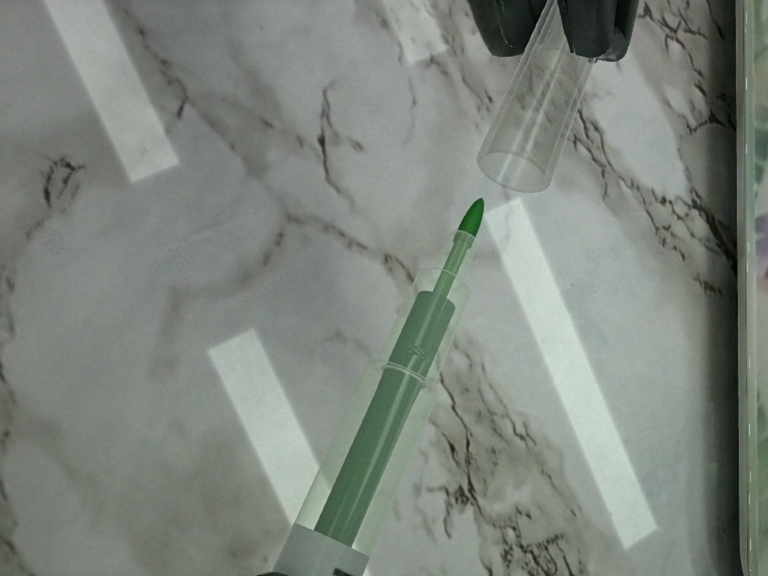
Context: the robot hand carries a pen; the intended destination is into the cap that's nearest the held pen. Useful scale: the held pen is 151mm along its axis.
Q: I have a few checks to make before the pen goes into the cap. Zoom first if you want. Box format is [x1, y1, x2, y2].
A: [390, 110, 680, 400]
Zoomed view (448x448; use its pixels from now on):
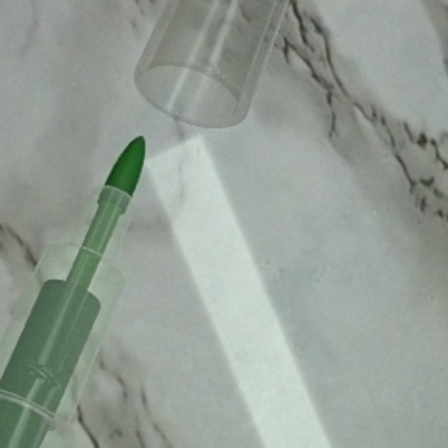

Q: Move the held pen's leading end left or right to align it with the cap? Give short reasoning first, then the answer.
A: Leading end at (142, 136), cap at (189, 95)
Gap along the axis ≈ 4.4 mm
Pushed straight in, it lands at (159, 94)
Its miss has a component of 28.0 px left
Scale that way ≈ 11.45 px/mm
Offset = 28.0 / 11.45 = 2.4 mm
Final answer: right

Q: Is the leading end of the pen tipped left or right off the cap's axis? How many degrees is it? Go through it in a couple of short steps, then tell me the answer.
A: Leading end at (142, 136)
20 mm back along its center line: (54, 336)
If it were straight, that would be at (57, 339)
The difference has a component of 3.7 px left
At about 12.12 px/mm, that's 3.7 / 12.12 = 0.3 mm
Its tail end leans asin(0.3 / 20) = 1° that way, so its leading end points right
Final answer: 1° right

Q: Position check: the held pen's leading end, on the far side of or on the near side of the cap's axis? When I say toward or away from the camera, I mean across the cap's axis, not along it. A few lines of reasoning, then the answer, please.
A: Leading end at (142, 136), cap at (189, 95)
Gap along the axis ≈ 4.4 mm
Pushed straight in, it lands at (159, 94)
Its miss has a component of 10.9 px to the far side
Scale that way ≈ 5.44 px/mm
Offset = 10.9 / 5.44 = 2.0 mm
Final answer: far side

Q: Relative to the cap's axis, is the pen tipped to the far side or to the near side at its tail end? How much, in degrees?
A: 1° to the near side
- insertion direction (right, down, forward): [0.39, -0.87, 0.30]
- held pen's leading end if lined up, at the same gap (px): (172, 137)
